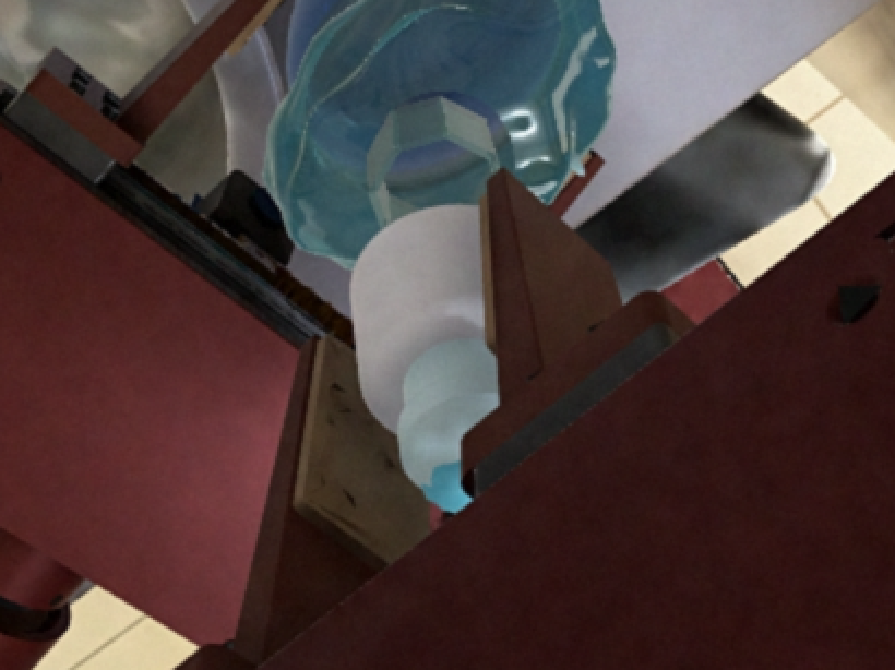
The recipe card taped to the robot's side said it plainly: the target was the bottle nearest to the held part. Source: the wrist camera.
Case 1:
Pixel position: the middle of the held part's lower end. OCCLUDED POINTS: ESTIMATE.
(450, 286)
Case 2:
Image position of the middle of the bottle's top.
(439, 198)
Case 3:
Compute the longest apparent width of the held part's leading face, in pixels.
199 px
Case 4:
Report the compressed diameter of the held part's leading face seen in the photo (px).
154 px
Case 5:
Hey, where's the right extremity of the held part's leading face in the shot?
(548, 270)
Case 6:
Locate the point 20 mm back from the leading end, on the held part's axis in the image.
(466, 371)
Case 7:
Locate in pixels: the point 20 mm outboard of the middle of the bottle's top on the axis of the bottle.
(446, 243)
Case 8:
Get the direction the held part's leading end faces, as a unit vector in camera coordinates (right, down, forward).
[-0.17, -0.62, 0.77]
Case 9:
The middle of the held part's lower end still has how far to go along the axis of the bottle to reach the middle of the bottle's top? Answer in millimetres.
36.8 mm
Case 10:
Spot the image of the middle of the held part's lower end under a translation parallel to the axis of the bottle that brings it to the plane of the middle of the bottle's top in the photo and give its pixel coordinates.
(437, 196)
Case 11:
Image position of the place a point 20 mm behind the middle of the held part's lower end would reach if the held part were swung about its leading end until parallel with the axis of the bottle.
(459, 349)
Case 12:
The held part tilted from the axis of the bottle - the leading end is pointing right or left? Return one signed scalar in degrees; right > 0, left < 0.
-2
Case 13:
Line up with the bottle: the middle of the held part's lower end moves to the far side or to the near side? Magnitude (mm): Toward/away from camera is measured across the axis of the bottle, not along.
far side, 0.4 mm
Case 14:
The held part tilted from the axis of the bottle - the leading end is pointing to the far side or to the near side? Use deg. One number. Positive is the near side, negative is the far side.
+12
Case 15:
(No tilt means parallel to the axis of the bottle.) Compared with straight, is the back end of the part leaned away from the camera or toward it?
Away from the camera
